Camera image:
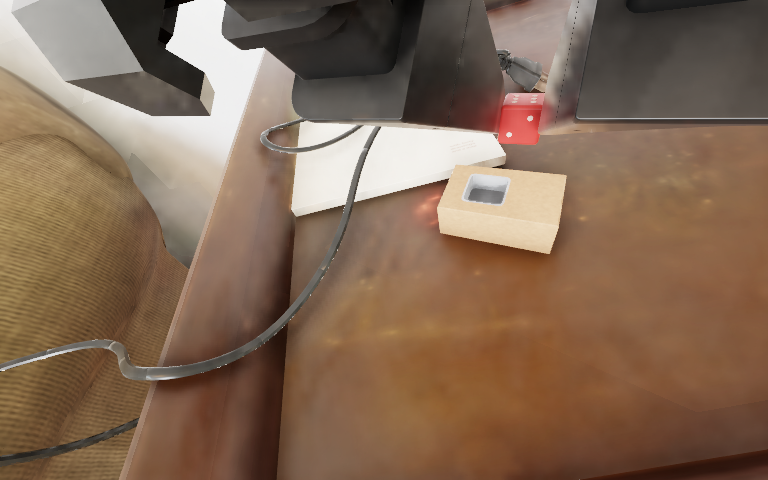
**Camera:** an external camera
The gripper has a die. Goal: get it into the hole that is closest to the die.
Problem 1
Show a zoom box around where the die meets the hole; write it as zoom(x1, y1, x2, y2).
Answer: zoom(430, 60, 610, 240)
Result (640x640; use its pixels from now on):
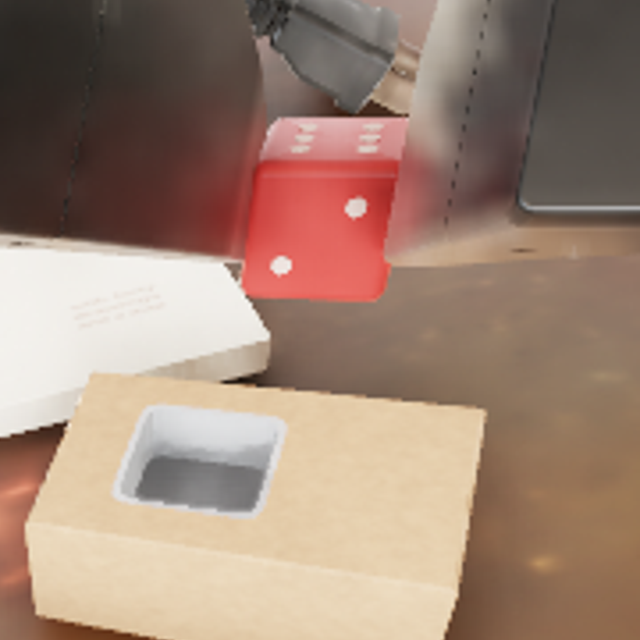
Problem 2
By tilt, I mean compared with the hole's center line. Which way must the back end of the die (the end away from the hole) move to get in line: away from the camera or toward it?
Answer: Toward it
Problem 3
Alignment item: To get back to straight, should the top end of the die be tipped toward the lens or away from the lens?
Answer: The top end should be tipped 11° toward the lens.
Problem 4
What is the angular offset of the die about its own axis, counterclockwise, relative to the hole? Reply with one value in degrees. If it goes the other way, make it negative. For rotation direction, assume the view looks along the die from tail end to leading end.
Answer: 2
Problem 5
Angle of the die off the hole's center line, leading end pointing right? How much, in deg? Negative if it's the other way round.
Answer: -2
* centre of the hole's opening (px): (199, 458)
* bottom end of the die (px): (315, 274)
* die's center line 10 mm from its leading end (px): (330, 179)
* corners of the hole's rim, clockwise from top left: (149, 407), (281, 421), (254, 516), (115, 496)
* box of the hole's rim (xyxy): [115, 407, 281, 516]
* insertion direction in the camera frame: [0.22, 0.60, 0.77]
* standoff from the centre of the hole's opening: 24.8 mm
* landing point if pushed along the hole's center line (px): (292, 446)
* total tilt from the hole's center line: 11 deg
